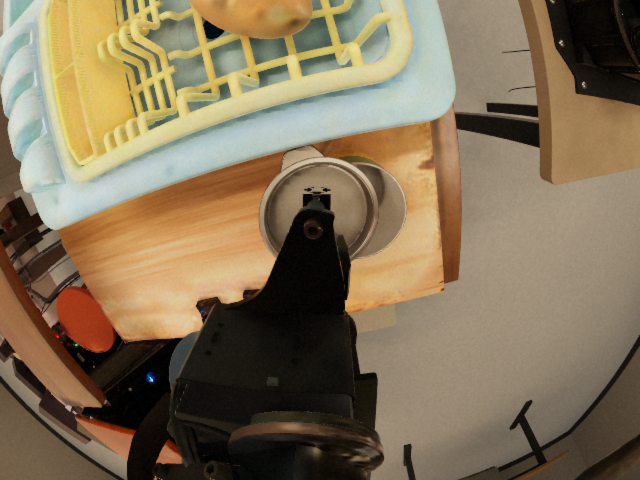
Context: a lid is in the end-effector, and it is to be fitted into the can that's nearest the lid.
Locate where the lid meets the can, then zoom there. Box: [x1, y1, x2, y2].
[140, 80, 460, 400]
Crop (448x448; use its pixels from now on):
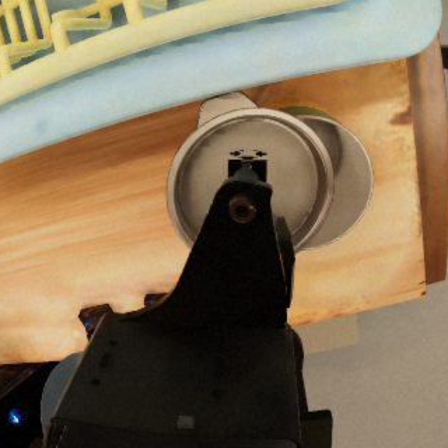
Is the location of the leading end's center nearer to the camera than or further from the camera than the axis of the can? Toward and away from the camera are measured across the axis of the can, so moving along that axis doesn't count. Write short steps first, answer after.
Leading end at [249, 186], can at [304, 187]
Gap along the axis ≈ 11.8 mm
Pushed straight in, it lands at [248, 176]
Its miss has a component of 23.7 px nearer to the camera
Scale that way ≈ 2.31 px/mm
Offset = 23.7 / 2.31 = 10.3 mm
Answer: nearer
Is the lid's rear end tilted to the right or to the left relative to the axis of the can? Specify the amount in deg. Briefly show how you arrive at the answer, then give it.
Leading end at [249, 186]
10 mm back along its center line: [254, 196]
If it were straight, that would be at [249, 196]
The difference has a component of 4.9 px to the right
At about 2.84 px/mm, that's 4.9 / 2.84 = 1.7 mm
Its rear end leans asin(1.7 / 10) = 10° that way, so its leading end points to the left
Answer: right, 10°
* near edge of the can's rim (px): [288, 119]
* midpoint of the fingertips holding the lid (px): [252, 249]
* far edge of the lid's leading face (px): [265, 247]
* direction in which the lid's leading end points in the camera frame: [-0.20, -0.41, 0.89]
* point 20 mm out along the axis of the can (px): [312, 206]
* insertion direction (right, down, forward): [-0.02, -0.43, 0.90]
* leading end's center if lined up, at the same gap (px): [308, 198]
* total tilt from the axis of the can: 10°
